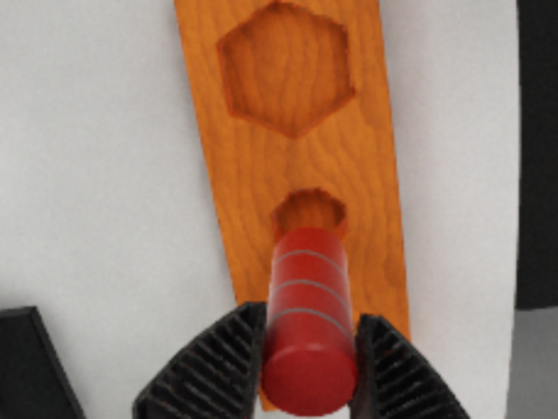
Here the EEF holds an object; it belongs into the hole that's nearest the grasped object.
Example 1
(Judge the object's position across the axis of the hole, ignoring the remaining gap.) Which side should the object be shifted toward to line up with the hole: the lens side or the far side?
the lens side
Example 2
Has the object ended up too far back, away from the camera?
Yes
